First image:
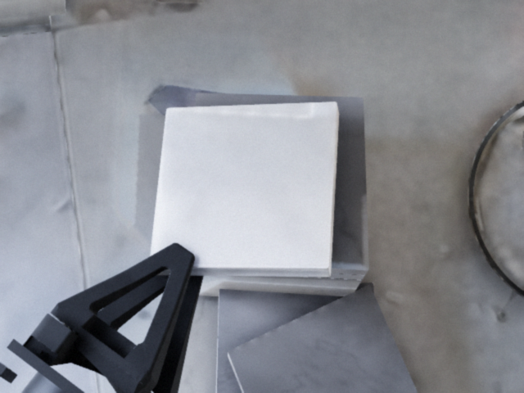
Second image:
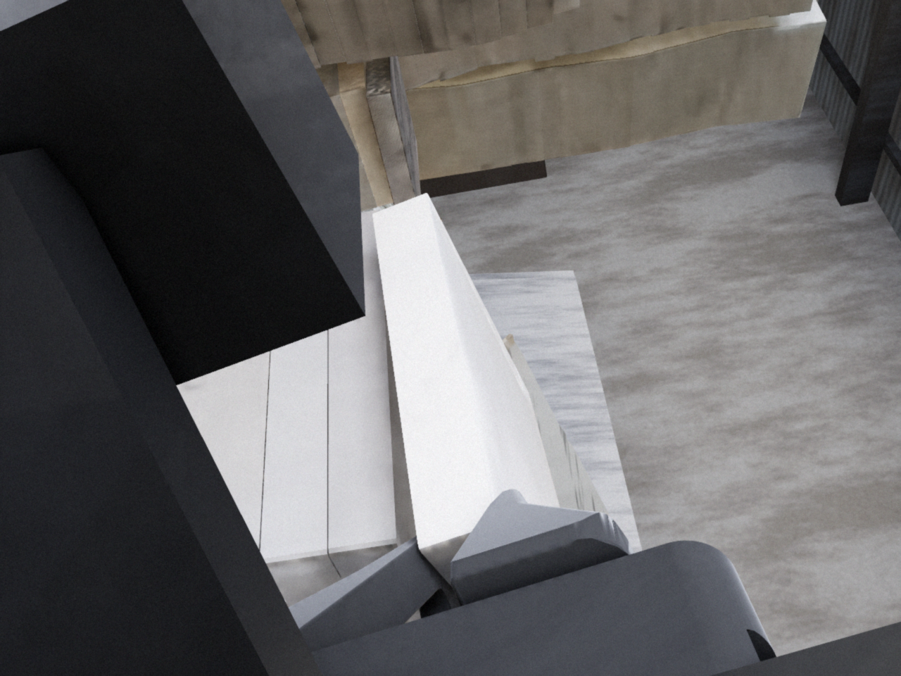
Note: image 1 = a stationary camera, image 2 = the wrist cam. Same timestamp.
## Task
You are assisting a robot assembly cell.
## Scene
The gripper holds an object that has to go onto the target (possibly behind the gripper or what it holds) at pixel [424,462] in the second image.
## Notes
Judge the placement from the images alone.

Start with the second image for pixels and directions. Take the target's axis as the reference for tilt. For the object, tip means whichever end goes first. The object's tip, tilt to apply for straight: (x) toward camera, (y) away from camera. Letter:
x

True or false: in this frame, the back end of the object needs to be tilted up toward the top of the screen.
False

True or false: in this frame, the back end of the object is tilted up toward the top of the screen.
True

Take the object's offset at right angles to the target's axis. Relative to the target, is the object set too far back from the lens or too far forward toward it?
Too far forward toward the lens, 23 mm.
